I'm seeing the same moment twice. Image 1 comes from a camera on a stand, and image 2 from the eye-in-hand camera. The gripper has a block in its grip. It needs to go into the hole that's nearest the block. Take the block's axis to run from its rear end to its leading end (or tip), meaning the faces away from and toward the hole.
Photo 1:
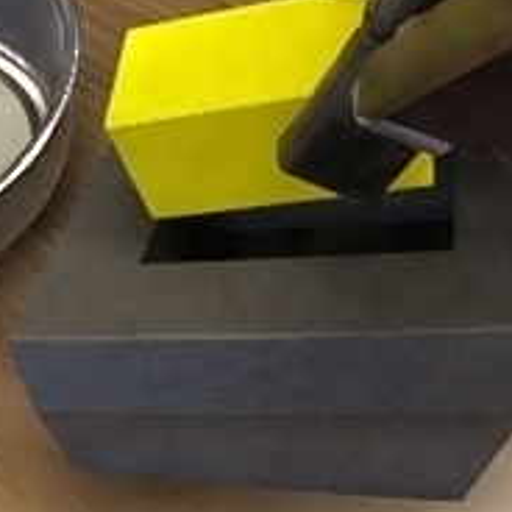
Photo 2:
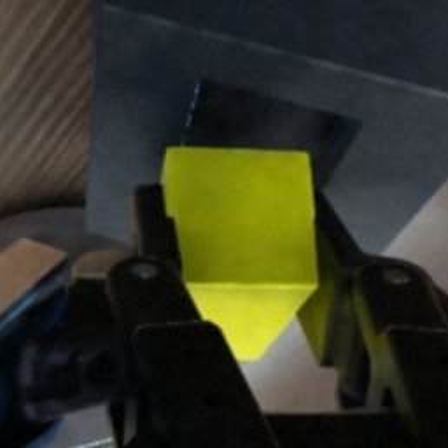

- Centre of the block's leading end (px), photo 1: (294, 152)
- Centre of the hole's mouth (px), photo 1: (303, 207)
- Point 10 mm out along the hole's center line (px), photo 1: (294, 167)
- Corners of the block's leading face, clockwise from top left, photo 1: (173, 123), (430, 84), (435, 188), (153, 221)
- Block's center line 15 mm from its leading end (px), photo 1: (275, 102)
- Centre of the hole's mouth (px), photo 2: (248, 177)
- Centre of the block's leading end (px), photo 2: (216, 207)
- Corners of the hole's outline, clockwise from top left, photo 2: (199, 77), (365, 121), (284, 251), (162, 218)
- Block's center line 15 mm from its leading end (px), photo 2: (218, 267)
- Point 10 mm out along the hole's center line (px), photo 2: (240, 212)
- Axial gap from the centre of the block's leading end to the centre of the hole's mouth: 9.9 mm
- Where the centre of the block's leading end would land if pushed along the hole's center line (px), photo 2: (224, 172)
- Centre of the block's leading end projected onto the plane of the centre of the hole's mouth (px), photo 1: (302, 191)

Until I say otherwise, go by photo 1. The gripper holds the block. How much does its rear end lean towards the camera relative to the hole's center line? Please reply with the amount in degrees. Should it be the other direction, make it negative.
+13

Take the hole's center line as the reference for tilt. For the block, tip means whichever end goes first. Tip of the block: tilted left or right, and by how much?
Right by 6°

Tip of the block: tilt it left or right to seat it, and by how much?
Left by 6°

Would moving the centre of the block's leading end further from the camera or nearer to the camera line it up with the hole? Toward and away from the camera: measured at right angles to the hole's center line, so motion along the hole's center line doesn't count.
Nearer

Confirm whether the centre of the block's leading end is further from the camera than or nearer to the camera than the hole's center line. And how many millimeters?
Further, 5.9 mm

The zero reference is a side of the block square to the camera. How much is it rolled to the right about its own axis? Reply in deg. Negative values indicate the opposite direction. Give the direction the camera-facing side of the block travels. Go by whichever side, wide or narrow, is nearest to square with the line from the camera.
-18

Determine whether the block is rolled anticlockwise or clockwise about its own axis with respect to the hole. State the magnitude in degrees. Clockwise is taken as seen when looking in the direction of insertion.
Anticlockwise, 1°

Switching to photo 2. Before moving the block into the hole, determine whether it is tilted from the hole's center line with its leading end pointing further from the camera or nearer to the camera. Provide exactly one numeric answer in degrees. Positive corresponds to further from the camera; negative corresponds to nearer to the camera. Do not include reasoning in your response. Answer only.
-4

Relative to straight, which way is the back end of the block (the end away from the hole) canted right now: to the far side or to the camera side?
Far side
